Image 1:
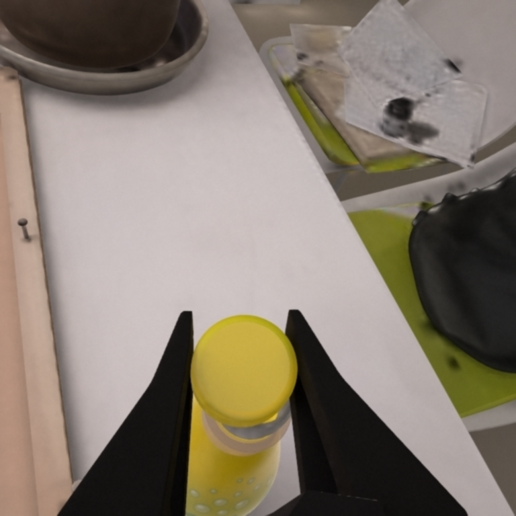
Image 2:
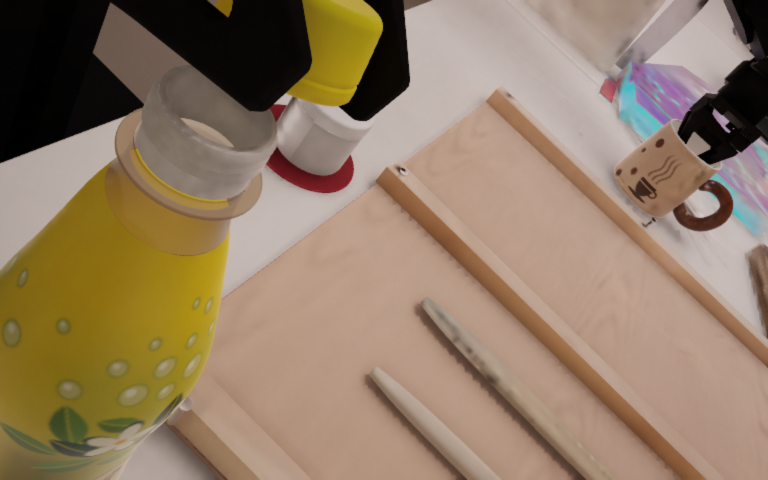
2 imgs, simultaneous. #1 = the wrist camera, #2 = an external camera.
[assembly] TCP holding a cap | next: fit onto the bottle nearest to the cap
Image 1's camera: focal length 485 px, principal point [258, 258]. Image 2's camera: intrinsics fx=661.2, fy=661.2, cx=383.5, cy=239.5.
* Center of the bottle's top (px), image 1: [258, 390]
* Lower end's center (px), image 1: [241, 374]
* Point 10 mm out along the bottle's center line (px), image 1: [266, 379]
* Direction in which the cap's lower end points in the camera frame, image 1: [-0.09, 0.35, 0.93]
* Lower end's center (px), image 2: [279, 66]
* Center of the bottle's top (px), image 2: [220, 108]
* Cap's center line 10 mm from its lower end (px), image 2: [300, 20]
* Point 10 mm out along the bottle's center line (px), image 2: [240, 71]
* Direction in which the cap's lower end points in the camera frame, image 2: [-0.48, 0.78, 0.41]
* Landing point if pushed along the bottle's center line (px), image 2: [254, 108]
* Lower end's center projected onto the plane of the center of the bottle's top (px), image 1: [233, 387]
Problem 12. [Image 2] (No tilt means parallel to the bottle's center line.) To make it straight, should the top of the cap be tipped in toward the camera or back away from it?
It should be tipped 15 degrees in toward the camera.
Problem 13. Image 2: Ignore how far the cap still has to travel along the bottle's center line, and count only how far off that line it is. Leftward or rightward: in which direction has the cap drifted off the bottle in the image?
Rightward
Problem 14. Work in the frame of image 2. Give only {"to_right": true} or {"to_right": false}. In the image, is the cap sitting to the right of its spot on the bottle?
{"to_right": true}
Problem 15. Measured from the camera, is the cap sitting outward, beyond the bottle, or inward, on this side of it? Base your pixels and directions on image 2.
Outward
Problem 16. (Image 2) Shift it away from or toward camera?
Toward
